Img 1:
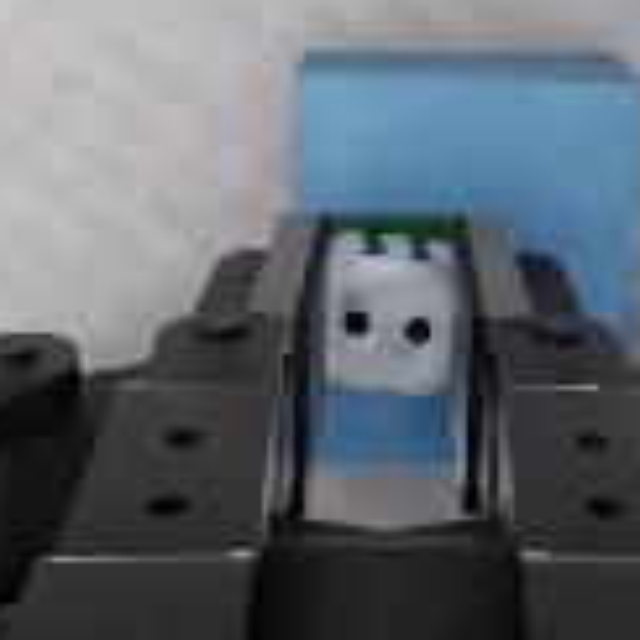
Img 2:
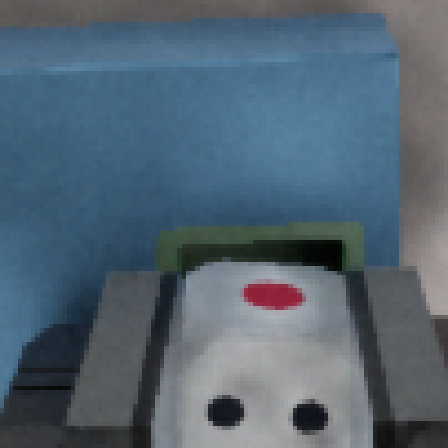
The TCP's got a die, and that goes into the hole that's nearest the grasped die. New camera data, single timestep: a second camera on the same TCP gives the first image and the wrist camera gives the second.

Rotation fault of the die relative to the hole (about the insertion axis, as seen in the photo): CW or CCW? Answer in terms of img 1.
CW

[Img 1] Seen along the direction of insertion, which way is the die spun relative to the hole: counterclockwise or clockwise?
It's spun clockwise.

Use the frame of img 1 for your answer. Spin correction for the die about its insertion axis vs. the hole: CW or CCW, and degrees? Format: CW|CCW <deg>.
CCW 6

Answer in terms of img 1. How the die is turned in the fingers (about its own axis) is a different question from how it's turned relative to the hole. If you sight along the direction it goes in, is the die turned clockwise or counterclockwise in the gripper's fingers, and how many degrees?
Clockwise, 6 degrees

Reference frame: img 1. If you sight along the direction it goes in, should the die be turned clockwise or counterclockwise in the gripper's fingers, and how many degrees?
Counterclockwise, 6 degrees

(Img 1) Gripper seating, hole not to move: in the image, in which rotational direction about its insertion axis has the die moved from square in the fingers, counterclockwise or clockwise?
Clockwise

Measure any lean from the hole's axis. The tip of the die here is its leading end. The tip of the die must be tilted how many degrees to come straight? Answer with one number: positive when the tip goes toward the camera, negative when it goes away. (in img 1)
+6°

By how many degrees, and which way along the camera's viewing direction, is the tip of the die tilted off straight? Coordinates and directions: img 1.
6° away from the camera
